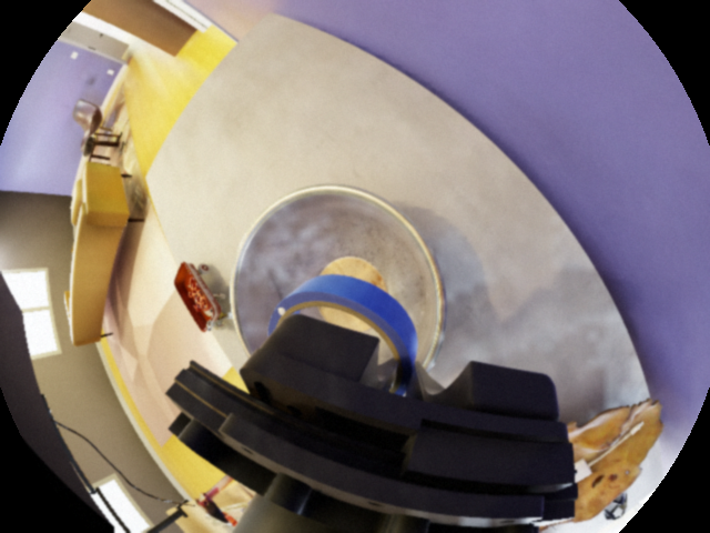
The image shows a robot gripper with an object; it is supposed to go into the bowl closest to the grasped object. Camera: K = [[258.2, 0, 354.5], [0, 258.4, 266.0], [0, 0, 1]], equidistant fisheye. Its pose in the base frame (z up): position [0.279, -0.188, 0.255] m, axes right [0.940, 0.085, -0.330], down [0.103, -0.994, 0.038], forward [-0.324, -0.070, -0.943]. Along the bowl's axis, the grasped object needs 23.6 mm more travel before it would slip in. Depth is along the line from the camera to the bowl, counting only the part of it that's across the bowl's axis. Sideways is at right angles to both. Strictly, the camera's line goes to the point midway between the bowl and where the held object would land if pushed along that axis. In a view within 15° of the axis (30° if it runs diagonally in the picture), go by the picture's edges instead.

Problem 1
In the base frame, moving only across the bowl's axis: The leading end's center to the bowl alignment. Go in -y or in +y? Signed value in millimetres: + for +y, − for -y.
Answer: +10.9

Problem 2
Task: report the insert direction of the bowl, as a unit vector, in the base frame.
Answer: [0.00, 0.00, -1.00]

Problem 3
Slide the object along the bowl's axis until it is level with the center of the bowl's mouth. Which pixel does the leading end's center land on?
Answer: [357, 330]

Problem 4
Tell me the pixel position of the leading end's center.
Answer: [346, 340]

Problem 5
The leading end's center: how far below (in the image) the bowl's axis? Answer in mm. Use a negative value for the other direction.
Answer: +29.7

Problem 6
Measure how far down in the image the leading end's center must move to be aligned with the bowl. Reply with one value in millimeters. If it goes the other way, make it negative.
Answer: -29.7

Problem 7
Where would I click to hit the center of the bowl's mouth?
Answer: [317, 309]

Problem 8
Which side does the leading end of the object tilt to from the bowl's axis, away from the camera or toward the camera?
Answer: toward

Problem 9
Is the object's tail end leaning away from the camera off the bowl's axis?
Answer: yes

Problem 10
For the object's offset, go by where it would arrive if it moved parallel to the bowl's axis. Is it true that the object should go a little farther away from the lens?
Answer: Yes

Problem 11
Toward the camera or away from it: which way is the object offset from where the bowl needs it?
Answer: Toward

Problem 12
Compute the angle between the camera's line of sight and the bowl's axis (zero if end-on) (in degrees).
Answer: 30°

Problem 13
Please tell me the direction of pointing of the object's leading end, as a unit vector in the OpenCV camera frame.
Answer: [0.32, -0.33, 0.89]

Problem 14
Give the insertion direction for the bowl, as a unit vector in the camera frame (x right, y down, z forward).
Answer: [0.33, -0.04, 0.94]

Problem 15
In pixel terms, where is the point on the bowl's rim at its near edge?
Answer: [420, 244]

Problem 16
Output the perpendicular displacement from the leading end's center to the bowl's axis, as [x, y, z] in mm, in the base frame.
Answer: [-34.3, 10.9, 0.0]

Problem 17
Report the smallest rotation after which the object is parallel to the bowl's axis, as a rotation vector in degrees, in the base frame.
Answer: [-17, -1, 0]

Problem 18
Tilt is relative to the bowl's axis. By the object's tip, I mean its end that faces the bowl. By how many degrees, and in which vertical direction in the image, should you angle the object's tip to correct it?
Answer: 14° down

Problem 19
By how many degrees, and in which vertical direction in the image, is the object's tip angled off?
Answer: 14° up
